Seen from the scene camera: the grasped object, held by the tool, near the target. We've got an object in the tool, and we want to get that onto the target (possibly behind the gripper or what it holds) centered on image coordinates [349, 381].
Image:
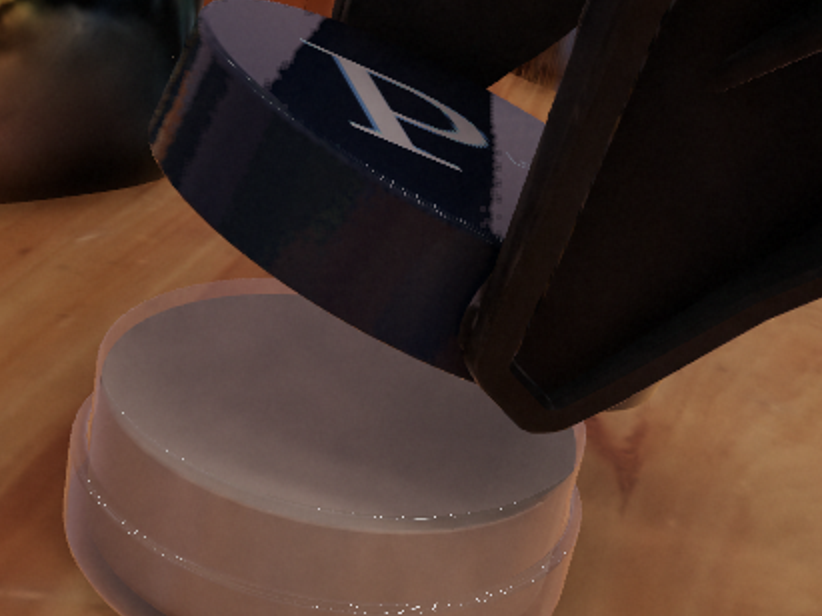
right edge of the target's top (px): [588, 428]
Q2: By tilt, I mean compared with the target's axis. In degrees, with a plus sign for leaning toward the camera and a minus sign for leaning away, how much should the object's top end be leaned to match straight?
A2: +3°
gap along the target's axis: 16.9 mm
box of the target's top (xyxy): [99, 277, 588, 517]
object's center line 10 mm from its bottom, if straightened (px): [430, 163]
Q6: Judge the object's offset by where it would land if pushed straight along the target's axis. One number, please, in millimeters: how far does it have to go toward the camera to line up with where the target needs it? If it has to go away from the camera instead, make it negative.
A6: +3.2 mm
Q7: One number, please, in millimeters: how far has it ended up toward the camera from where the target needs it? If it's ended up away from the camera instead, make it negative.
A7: -3.2 mm
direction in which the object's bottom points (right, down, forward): [-0.47, 0.82, 0.33]
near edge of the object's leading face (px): [401, 353]
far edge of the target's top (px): [370, 286]
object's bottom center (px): [413, 245]
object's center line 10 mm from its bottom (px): [454, 170]
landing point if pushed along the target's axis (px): [386, 376]
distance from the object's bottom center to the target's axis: 5.3 mm
